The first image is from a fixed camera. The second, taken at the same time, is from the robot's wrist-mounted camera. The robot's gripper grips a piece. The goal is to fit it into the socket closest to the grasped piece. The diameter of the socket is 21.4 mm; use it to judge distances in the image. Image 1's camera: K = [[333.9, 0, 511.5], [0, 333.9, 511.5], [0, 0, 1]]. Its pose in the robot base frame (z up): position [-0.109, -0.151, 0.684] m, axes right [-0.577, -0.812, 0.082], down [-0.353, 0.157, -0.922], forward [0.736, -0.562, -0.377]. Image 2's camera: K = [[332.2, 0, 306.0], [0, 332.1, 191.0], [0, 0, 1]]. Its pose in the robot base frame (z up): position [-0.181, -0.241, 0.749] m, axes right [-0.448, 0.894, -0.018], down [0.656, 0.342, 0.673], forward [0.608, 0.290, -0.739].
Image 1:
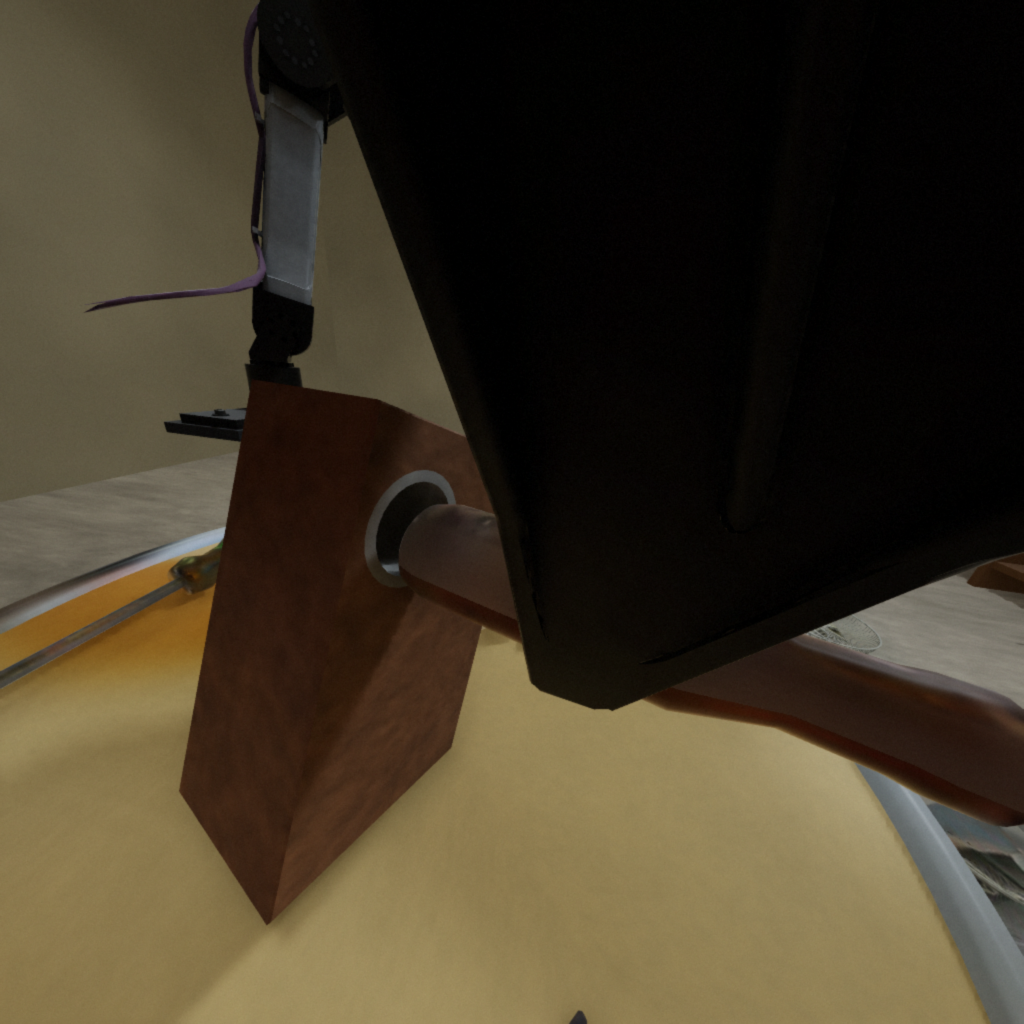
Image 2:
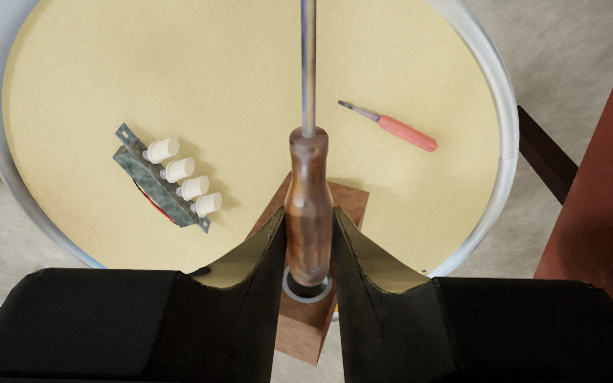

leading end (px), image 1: (424, 543)
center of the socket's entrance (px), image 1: (417, 529)
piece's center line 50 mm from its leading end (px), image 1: (673, 637)
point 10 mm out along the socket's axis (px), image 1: (452, 543)
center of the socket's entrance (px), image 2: (307, 279)
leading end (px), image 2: (309, 273)
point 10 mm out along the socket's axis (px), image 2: (308, 268)
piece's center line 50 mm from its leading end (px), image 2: (309, 204)
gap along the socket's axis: 3.0 mm
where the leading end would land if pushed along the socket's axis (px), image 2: (308, 276)
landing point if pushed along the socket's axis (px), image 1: (414, 539)

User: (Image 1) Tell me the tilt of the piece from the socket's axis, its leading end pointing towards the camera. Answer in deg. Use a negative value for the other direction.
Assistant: 3

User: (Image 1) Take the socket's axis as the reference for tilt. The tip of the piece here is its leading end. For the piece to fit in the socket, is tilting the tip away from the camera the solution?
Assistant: Yes

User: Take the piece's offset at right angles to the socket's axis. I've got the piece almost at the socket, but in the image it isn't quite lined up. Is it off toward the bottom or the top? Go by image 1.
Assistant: bottom

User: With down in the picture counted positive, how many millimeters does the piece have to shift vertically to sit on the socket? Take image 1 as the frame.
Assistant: -2.3 mm

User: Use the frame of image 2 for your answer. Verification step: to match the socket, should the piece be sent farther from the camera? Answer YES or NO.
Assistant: NO

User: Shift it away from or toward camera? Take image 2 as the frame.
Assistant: Toward
